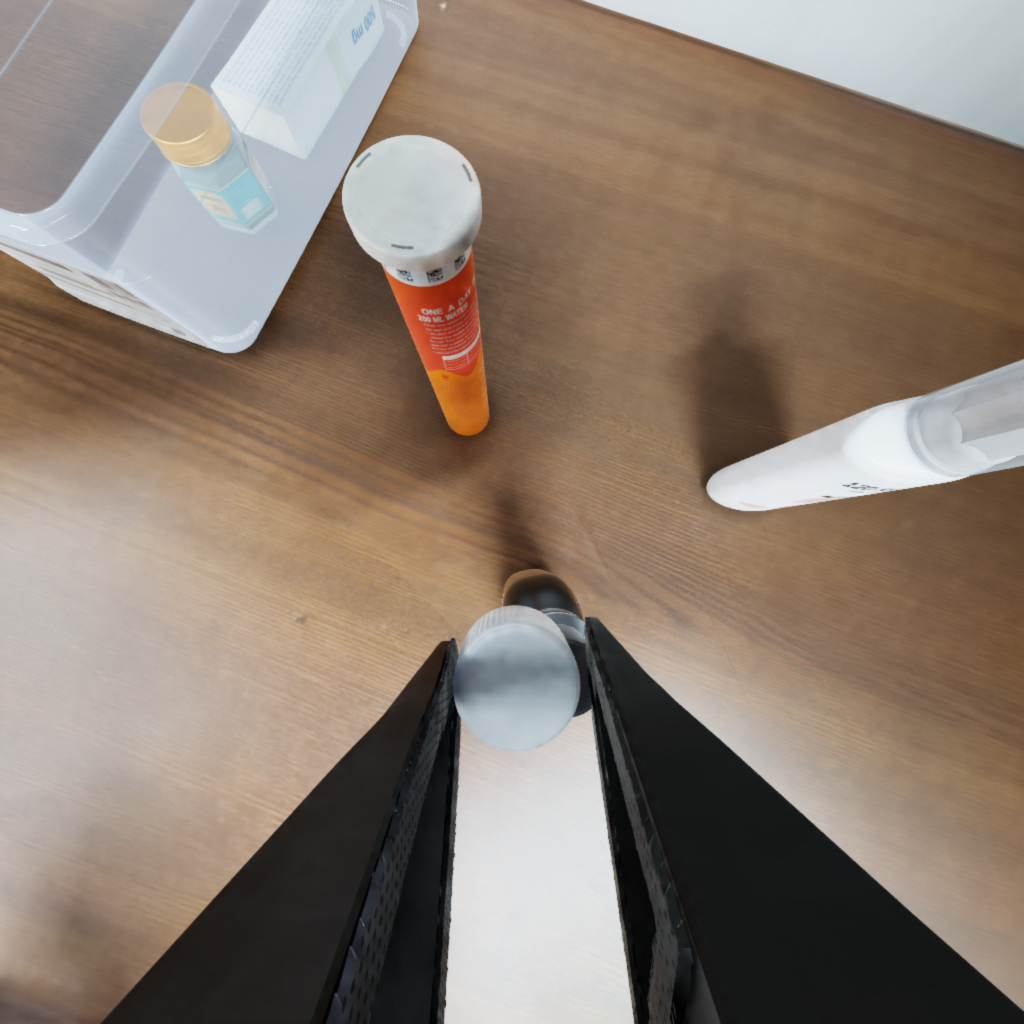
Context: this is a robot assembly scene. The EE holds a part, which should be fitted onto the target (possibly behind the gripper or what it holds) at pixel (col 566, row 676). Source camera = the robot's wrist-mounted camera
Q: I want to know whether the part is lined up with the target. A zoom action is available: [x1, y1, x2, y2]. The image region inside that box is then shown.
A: [410, 500, 680, 770]
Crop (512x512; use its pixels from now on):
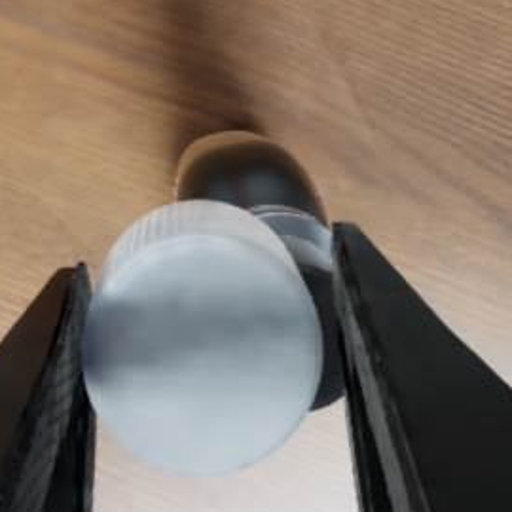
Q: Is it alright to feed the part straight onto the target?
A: No. Tilt the part's rear end 4 degrees towards the camera, pivoting on its leading end. Move the part 12 mm right and 10 mm away from the camera. Then guide it straight on.
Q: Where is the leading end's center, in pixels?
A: (198, 304)
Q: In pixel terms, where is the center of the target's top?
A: (297, 334)
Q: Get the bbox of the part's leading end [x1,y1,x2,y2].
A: [94, 199, 301, 409]
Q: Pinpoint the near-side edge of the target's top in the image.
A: (272, 260)
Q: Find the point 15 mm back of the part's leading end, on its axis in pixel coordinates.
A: (202, 351)
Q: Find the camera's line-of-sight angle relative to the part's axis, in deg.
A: 21 degrees
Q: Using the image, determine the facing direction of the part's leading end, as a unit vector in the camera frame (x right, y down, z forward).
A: [-0.02, 0.04, 1.00]
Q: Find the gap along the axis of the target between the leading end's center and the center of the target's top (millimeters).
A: 3 mm
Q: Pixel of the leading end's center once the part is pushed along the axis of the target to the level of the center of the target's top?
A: (198, 297)
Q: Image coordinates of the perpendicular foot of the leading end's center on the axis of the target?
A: (301, 342)
